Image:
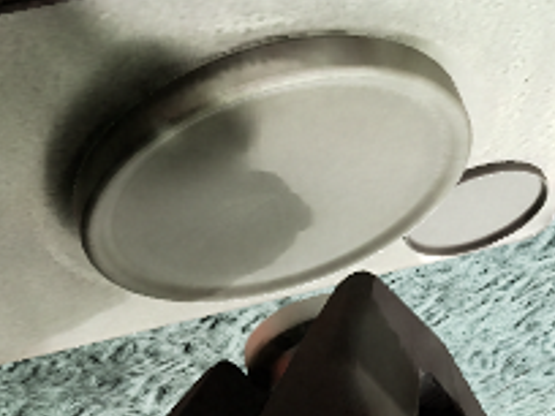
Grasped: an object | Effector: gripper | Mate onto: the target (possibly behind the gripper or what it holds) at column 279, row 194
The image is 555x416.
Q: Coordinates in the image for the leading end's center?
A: (318, 337)
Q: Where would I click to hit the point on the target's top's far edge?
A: (308, 281)
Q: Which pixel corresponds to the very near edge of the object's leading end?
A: (304, 296)
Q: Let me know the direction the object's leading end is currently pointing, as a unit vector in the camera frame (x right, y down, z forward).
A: [-0.24, -0.78, 0.58]
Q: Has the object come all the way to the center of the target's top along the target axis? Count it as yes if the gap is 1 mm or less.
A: No
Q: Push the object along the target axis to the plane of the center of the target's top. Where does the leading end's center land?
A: (275, 208)
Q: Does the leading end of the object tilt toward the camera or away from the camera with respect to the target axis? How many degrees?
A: Away, 8.2°
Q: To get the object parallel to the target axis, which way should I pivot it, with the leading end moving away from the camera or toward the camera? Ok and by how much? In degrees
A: Toward, 8.2°
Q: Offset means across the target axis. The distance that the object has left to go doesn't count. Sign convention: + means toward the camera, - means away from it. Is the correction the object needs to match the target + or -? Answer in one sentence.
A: The correction is +.
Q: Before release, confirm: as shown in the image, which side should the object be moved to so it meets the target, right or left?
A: Right
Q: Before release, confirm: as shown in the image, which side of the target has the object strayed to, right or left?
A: Left
